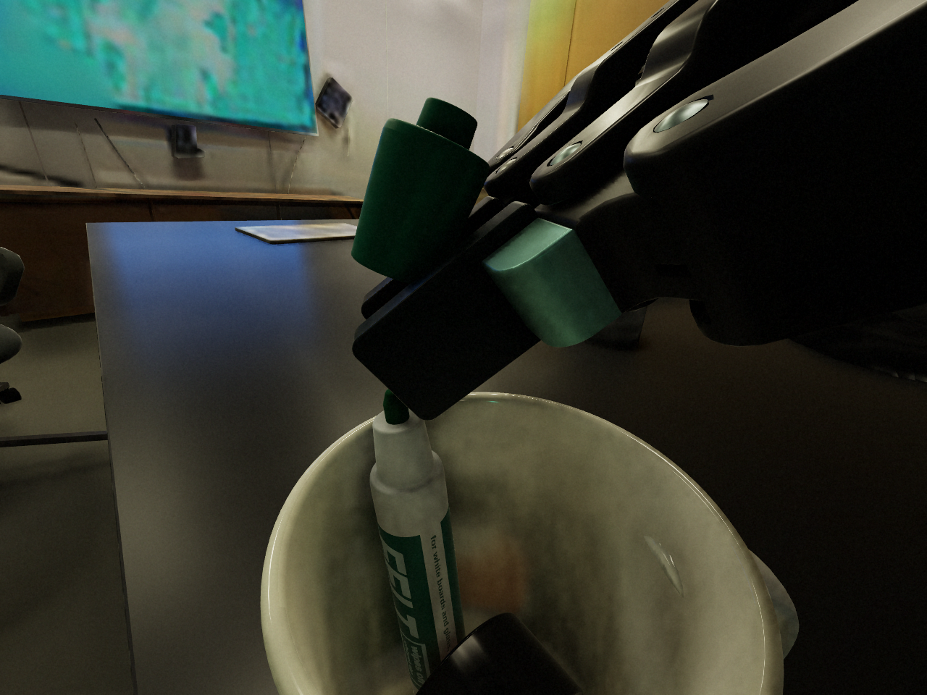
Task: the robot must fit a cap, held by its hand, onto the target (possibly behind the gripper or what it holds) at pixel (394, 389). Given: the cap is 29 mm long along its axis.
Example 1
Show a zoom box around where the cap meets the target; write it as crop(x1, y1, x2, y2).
crop(160, 50, 590, 480)
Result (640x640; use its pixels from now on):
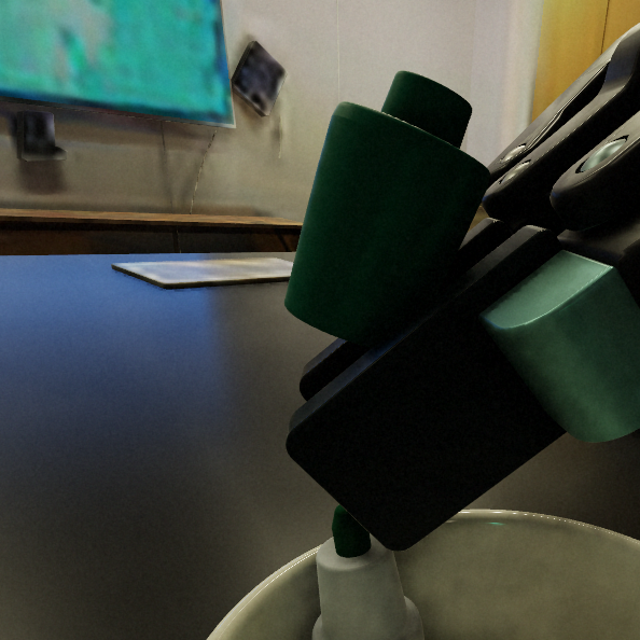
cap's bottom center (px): [348, 327]
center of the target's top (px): [348, 506]
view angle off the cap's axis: 78 degrees
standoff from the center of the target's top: 25.2 mm
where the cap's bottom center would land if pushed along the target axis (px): [349, 499]
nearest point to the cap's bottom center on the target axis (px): [346, 330]
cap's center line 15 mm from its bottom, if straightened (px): [347, 199]
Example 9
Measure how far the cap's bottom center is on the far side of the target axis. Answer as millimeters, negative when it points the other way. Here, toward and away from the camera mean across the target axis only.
+1.8
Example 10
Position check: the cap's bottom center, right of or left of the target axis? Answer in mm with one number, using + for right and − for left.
+0.3
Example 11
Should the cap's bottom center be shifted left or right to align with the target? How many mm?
0.3 mm left
